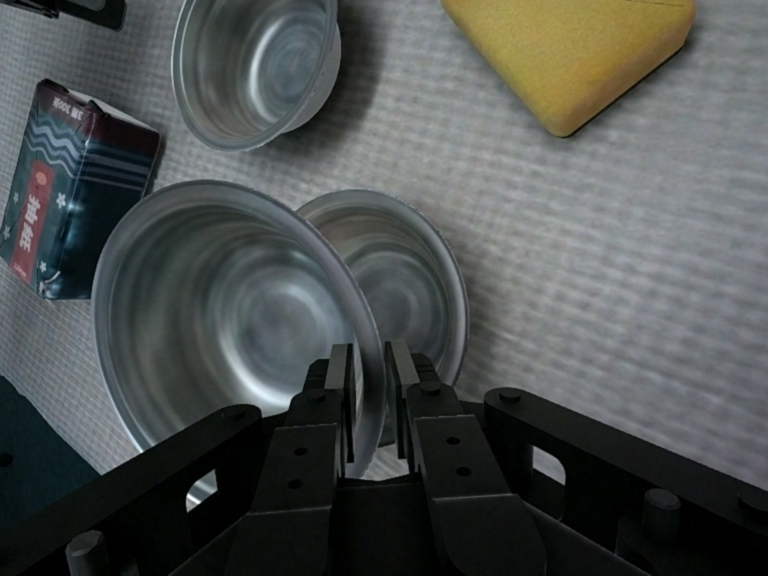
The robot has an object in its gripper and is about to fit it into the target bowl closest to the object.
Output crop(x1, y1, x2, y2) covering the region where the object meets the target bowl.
crop(140, 110, 550, 520)
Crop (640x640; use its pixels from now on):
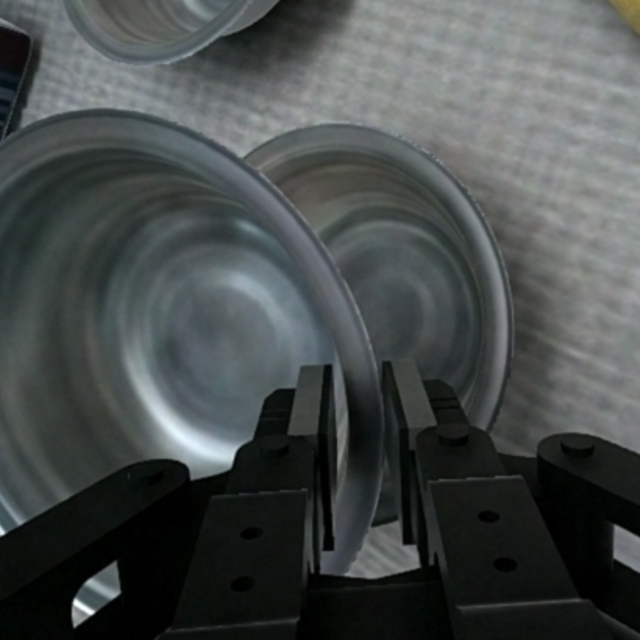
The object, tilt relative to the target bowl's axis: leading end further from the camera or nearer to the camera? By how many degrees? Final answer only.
6° further
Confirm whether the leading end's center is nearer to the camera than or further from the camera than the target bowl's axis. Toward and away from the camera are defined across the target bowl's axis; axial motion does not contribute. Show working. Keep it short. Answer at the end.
Leading end at (228, 343), target bowl at (319, 324)
Gap along the axis ≈ 34.6 mm
Pushed straight in, it lands at (297, 335)
Its miss has a component of 23.3 px further from the camera
Scale that way ≈ 2.47 px/mm
Offset = 23.3 / 2.47 = 9.4 mm
=> further
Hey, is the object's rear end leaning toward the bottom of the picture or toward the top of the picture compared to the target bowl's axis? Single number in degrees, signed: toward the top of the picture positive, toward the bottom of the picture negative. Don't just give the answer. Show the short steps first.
Leading end at (228, 343)
30 mm back along its center line: (163, 375)
If it were straight, that would be at (151, 351)
The difference has a component of 25.3 px toward the bottom of the picture
At about 3.89 px/mm, that's 25.3 / 3.89 = 6.5 mm
Its rear end leans asin(6.5 / 30) = 13° that way, so its leading end points toward the top of the picture
=> -13
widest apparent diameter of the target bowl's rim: 362 px
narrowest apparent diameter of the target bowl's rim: 302 px
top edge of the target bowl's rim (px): (303, 147)
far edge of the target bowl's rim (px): (186, 338)
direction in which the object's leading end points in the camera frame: [0.37, -0.20, 0.91]
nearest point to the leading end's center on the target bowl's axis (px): (253, 330)
